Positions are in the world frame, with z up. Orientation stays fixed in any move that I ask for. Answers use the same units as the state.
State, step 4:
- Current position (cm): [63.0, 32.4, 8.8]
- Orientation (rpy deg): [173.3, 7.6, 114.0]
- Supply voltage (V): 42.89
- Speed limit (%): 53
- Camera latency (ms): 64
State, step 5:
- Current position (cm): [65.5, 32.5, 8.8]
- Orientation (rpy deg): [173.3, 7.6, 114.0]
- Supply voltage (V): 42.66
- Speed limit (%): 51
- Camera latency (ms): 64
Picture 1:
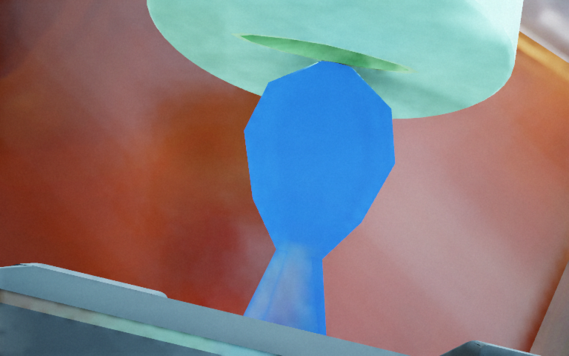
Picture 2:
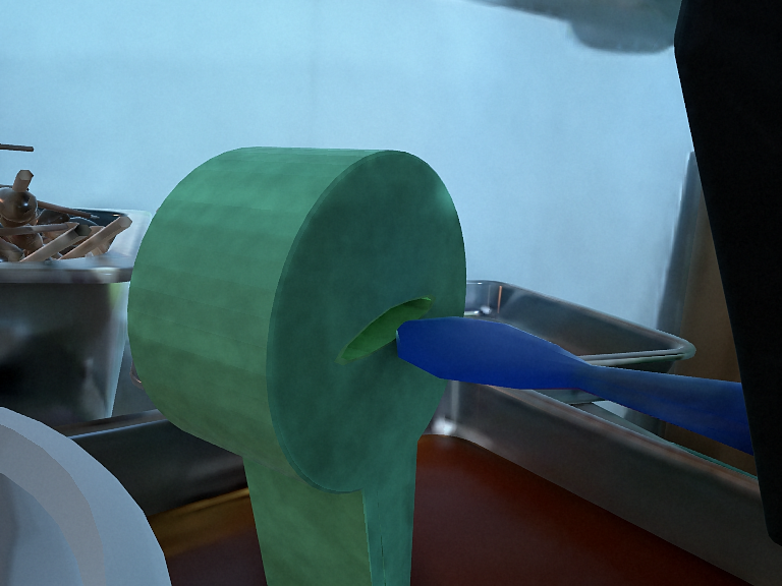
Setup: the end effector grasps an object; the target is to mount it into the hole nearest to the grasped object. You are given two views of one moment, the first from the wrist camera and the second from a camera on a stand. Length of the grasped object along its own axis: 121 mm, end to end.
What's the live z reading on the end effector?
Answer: 8.8
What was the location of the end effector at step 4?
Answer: [63.0, 32.4, 8.8]
